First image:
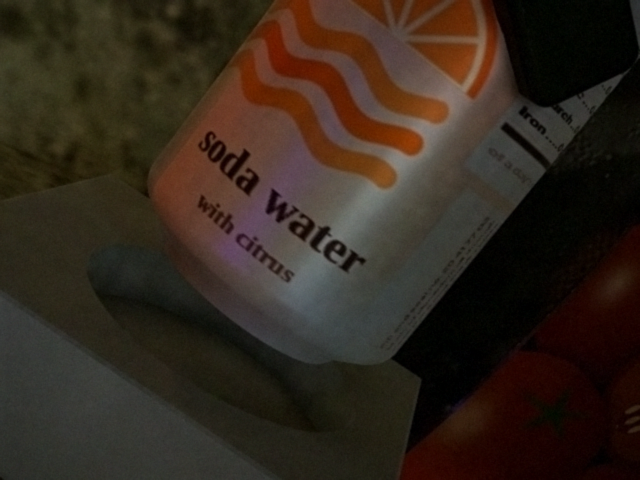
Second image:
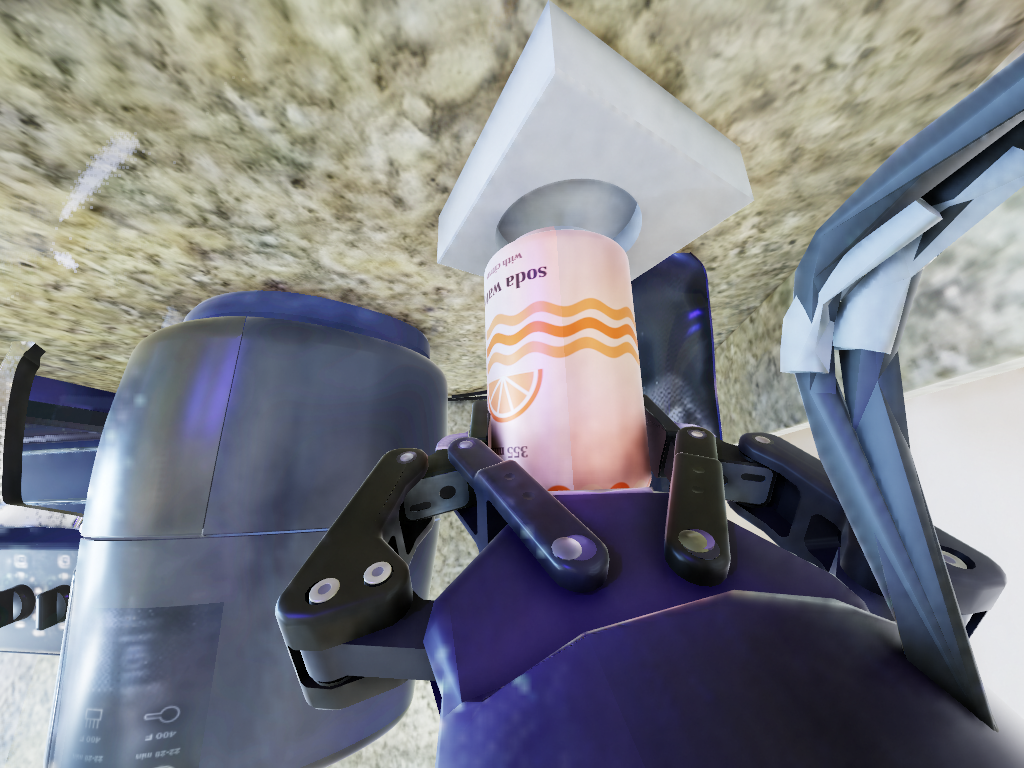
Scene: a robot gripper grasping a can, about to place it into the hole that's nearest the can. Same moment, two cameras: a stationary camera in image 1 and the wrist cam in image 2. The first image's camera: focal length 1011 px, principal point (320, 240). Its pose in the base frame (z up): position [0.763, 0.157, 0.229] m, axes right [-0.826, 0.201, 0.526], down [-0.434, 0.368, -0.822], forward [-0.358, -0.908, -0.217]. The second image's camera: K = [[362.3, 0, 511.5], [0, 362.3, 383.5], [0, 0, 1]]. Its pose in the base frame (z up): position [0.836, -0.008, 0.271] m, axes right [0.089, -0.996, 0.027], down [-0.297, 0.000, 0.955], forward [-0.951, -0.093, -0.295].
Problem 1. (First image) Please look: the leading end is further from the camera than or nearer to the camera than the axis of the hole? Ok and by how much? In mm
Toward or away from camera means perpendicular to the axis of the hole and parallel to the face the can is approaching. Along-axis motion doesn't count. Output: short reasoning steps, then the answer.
The first image: leading end at (245, 296), hole at (226, 332)
The second image: leading end at (553, 254), hole at (566, 238)
Let g be the gap along the axis, d the offset away from the first image's camera, and s the offset to the right in the first image
s ≈ -0.7 mm
In the first image it looks 8.8 mm out along the axis: 0.94 g + 0.34 d = 8.8
In the second image it looks -6.8 mm across the axis (right is positive): 0.81 d - 0.59 s = -6.8
Solving: g = 12.6 mm, d = -8.9 mm
Final answer: Nearer, 8.9 mm
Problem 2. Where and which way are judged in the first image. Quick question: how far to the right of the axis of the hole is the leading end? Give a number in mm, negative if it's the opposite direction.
-0.7
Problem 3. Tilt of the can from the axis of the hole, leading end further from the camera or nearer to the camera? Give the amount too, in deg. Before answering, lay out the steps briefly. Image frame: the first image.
If it were straight, the can would be seen about 73° from end-on
It's seen about 76° from end-on
Its rear end leans 76 - 73 = 3° further from the camera, so its leading end points nearer to the camera
Final answer: Nearer, 3°
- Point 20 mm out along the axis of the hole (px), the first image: (271, 261)
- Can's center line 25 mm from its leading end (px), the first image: (315, 207)
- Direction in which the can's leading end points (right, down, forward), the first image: [-0.61, 0.78, 0.15]
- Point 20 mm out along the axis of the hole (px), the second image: (569, 273)
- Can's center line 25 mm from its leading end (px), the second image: (556, 304)
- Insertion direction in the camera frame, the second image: [-0.03, -0.96, 0.30]
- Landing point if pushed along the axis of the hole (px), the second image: (551, 232)
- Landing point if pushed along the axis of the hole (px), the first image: (216, 342)
